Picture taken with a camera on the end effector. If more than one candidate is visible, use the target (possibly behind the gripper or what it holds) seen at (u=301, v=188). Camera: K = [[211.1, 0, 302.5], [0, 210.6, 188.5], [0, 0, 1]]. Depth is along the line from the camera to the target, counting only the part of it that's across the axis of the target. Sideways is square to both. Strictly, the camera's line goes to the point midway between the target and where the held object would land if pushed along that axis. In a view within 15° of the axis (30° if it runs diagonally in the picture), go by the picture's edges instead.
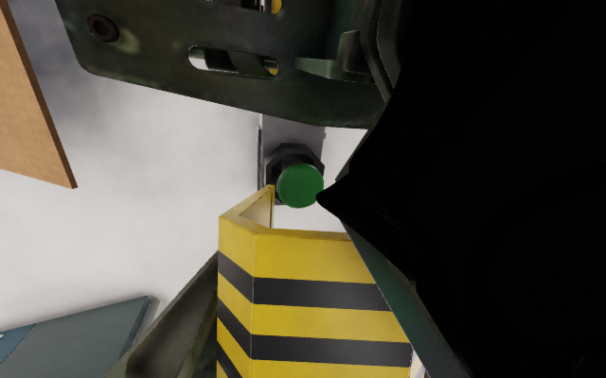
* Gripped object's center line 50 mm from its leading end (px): (318, 265)
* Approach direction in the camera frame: [-0.24, -0.43, 0.87]
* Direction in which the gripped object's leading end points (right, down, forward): [0.00, -0.13, 0.99]
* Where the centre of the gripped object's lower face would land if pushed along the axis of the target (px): (305, 211)
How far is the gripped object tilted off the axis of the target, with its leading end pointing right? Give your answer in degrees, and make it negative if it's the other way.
4
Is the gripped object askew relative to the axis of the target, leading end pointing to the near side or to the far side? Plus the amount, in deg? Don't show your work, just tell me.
Far side, 23°
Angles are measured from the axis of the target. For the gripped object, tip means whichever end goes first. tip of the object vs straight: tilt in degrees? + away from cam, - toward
+23°
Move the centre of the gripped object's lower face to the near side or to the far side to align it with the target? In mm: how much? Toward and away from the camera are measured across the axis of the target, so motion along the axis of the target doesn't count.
Near side, 18 mm
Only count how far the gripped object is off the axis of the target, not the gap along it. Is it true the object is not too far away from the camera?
No
